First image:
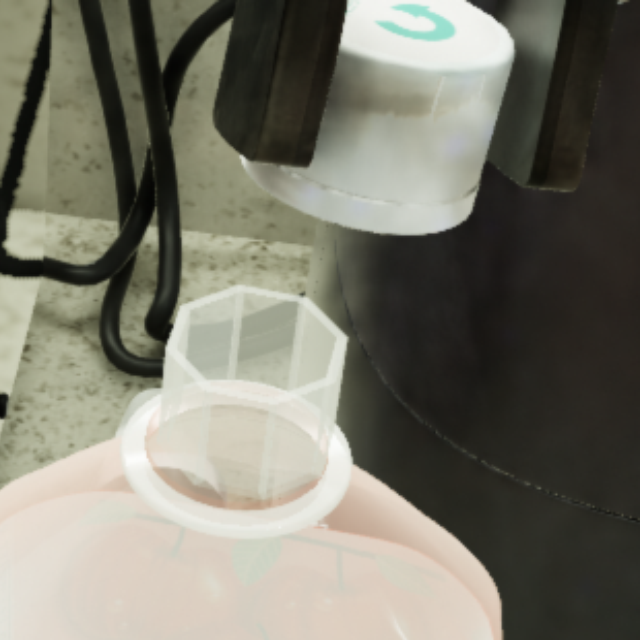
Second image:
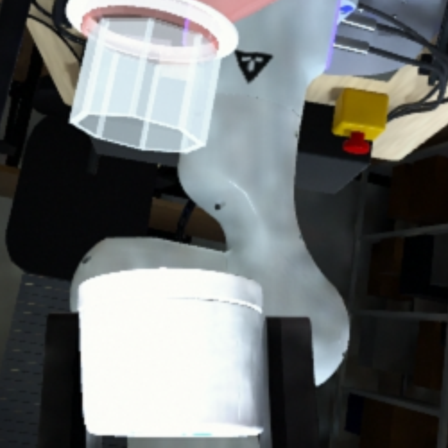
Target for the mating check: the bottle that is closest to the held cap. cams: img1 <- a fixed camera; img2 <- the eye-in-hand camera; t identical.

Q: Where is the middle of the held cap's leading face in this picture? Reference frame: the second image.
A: (170, 288)
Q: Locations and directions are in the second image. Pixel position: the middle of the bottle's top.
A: (137, 133)
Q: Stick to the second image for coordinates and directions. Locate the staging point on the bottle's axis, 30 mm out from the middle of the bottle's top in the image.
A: (104, 300)
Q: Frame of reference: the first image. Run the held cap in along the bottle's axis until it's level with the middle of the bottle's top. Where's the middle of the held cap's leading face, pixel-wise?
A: (333, 332)
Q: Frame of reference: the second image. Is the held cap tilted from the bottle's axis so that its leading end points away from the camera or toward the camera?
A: Away
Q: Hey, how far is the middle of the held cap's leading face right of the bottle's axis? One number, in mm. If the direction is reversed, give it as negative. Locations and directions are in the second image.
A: +10.8
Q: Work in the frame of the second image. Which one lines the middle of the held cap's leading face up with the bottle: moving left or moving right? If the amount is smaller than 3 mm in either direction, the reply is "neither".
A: Left
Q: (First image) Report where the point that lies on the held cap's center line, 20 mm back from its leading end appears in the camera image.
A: (394, 40)
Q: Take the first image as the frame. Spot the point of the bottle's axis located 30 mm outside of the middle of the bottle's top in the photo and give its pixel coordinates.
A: (279, 166)
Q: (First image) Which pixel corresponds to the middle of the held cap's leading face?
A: (356, 179)
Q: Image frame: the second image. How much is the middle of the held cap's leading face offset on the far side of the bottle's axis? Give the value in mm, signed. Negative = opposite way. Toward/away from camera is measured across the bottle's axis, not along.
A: -2.3
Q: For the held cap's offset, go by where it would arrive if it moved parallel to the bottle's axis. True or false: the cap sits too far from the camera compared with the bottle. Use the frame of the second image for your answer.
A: False
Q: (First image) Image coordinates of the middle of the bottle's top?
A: (257, 343)
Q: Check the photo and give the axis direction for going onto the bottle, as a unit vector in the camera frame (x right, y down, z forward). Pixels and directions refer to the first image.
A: [-0.02, 0.74, 0.67]
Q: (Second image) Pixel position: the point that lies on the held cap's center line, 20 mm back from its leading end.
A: (169, 414)
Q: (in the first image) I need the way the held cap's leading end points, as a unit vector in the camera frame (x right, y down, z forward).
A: [-0.17, 0.84, 0.52]
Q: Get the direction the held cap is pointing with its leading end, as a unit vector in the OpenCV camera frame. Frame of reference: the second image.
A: [0.00, -0.91, 0.41]
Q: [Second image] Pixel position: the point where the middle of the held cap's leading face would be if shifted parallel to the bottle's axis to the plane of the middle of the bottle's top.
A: (196, 142)
